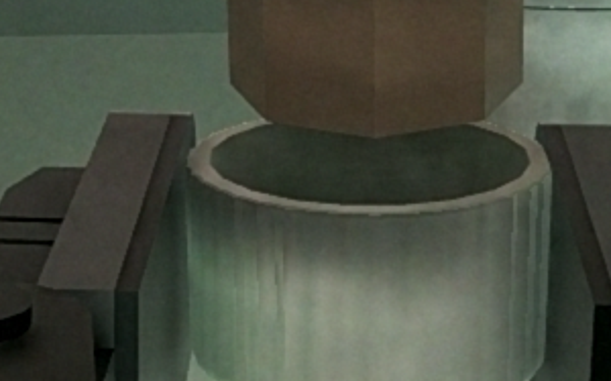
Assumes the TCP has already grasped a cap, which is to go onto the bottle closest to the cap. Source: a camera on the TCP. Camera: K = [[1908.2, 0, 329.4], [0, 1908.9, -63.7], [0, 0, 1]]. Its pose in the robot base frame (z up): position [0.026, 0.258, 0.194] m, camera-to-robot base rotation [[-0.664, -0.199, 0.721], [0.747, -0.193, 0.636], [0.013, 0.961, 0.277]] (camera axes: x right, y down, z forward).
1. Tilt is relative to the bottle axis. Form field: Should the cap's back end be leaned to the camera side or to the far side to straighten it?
The back end should be leaned 6° to the far side.
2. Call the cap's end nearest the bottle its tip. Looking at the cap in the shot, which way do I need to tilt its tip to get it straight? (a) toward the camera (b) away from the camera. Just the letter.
a
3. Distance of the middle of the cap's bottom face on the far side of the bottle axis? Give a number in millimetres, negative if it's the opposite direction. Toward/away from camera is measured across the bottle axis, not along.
-6.7
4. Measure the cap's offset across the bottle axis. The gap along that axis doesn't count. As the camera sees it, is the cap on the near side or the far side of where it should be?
the near side
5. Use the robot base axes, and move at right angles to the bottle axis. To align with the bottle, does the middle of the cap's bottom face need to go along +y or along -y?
+y
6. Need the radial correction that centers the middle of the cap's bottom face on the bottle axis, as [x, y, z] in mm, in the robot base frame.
[4.5, 5.0, 0.0]
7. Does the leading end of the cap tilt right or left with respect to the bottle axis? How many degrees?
right, 1°
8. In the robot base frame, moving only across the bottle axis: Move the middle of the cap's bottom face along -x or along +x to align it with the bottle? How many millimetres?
+x, 4.5 mm
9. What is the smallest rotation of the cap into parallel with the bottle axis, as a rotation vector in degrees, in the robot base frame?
[-5, 4, 0]
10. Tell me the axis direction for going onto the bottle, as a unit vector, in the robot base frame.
[0.00, 0.00, -1.00]
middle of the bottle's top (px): (376, 82)
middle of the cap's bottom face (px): (369, 155)
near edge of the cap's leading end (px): (369, 214)
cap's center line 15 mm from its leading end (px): (368, 338)
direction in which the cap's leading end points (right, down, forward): [0.00, -0.99, -0.17]
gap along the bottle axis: 3.5 mm
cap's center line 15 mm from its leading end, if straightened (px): (370, 330)
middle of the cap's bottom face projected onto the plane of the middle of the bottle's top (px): (369, 113)
